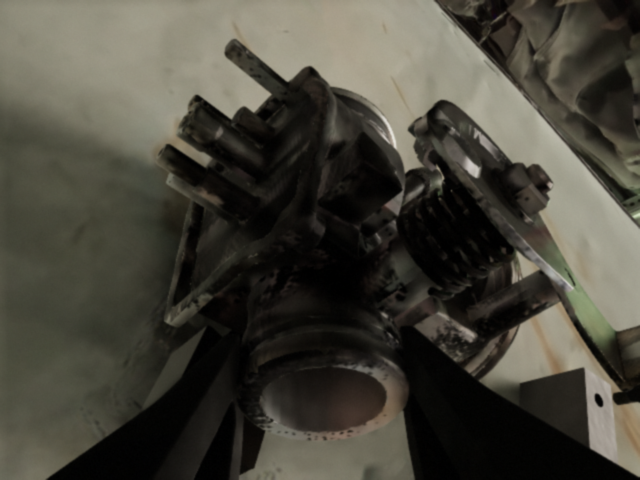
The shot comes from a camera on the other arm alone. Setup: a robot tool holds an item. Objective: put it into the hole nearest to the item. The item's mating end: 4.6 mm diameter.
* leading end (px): (615, 399)
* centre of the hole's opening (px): (598, 400)
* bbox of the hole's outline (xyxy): [594, 393, 603, 407]
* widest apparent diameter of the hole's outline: 15 px
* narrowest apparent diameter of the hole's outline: 7 px
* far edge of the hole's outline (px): (602, 399)
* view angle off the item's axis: 60°
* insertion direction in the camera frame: [-0.53, 0.41, 0.74]
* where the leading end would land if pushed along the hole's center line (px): (597, 402)
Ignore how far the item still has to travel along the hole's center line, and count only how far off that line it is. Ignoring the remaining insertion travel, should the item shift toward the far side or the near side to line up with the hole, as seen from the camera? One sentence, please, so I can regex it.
It should shift toward the far side.
